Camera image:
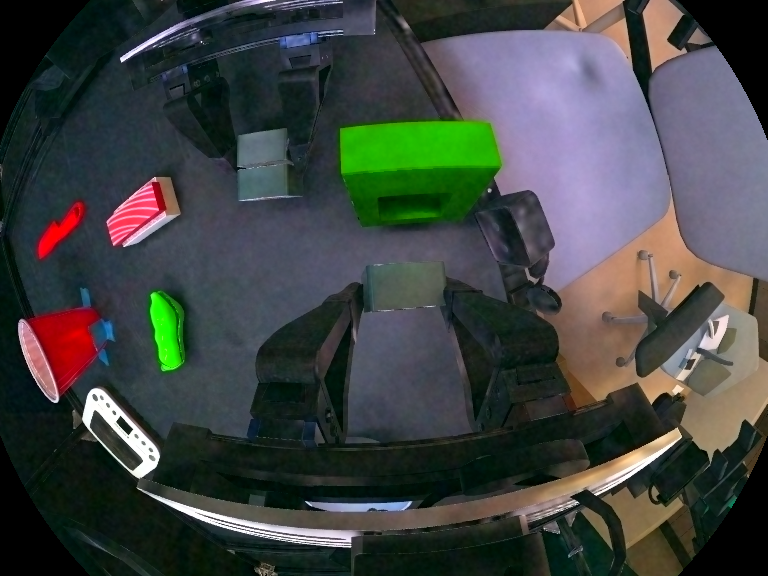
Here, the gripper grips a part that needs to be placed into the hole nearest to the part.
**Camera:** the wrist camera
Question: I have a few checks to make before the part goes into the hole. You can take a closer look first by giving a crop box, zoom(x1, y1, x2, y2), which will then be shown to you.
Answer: zoom(290, 170, 480, 360)
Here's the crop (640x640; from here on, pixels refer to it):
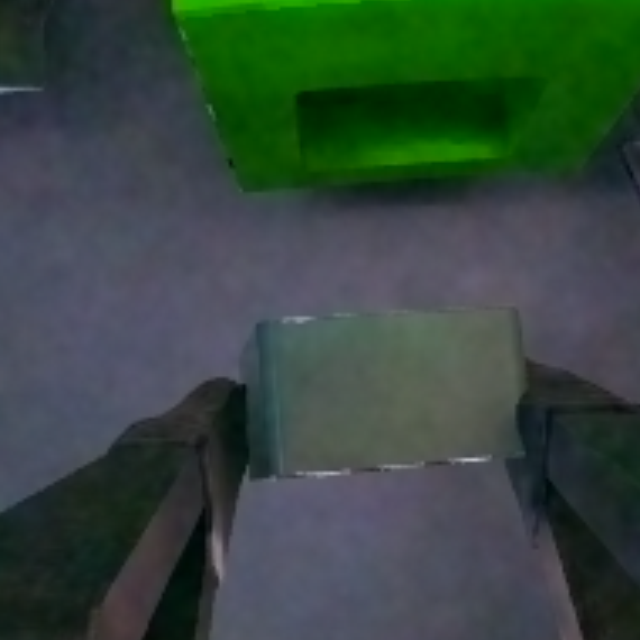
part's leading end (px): [367, 332]
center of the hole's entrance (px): [414, 127]
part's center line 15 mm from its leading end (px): [376, 429]
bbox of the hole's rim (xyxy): [290, 75, 551, 172]
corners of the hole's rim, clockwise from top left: [290, 92], [551, 75], [510, 157], [302, 172]
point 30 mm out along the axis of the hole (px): [433, 306]
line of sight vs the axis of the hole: 69.7°
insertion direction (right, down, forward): [-0.08, -0.99, 0.08]
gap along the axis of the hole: 33.5 mm
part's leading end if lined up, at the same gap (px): [436, 328]
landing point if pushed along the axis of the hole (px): [348, 127]

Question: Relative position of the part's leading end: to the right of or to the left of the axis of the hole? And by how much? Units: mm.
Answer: left, 10.7 mm

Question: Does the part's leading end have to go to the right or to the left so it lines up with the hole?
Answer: right

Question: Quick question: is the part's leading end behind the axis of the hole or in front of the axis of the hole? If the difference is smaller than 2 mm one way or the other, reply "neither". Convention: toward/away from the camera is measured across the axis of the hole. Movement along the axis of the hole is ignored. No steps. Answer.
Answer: in front

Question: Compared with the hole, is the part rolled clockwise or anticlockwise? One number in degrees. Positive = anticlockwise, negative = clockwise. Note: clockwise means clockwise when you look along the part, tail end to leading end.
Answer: -10.6

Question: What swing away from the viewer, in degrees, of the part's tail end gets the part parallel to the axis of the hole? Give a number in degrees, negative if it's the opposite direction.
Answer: 0.0

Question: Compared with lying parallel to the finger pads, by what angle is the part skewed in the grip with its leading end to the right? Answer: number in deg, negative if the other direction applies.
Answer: -1.4

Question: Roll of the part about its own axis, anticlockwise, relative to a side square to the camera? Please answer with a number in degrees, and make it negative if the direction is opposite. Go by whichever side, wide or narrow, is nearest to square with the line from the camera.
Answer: -12.7

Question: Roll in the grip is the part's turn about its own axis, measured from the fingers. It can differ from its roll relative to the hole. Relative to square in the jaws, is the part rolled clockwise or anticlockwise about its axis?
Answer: clockwise
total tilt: 0.6°
